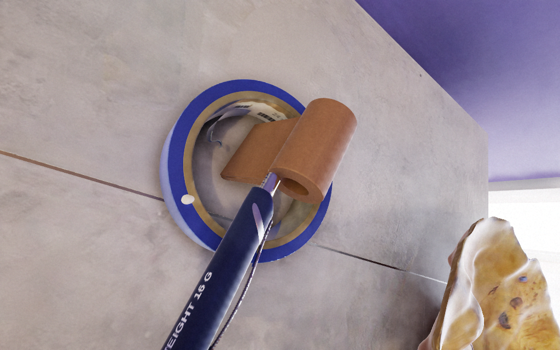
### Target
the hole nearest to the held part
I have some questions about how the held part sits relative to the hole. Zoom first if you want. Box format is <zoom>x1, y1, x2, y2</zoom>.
<zoom>180, 100, 350, 270</zoom>
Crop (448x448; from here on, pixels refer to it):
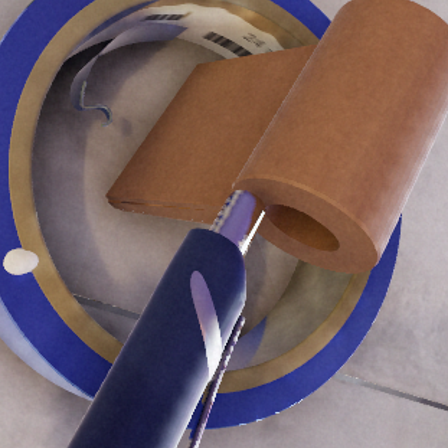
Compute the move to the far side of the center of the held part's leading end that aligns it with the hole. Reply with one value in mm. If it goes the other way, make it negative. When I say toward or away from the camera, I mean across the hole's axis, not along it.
4.9
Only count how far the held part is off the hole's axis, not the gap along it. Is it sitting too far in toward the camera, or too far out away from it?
Too far in toward the camera
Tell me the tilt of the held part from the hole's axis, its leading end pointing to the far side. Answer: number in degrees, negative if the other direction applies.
7
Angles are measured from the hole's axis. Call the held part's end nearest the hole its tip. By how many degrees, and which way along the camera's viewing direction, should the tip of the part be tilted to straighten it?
7° toward the camera
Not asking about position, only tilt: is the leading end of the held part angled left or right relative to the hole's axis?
Left
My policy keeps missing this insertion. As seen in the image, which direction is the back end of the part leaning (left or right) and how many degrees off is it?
Right, 3 degrees
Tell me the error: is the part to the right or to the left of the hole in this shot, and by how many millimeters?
To the left, 9.3 millimeters
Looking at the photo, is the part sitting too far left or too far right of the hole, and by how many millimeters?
Too far left, 9.3 mm
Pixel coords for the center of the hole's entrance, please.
[302, 228]
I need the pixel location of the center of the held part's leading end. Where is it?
[250, 198]
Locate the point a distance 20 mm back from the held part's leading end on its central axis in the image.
[191, 310]
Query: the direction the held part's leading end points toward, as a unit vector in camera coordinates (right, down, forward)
[0.39, -0.76, 0.52]
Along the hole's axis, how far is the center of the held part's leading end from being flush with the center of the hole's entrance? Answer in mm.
2.0 mm
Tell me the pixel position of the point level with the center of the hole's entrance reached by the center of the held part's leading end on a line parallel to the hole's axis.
[256, 188]
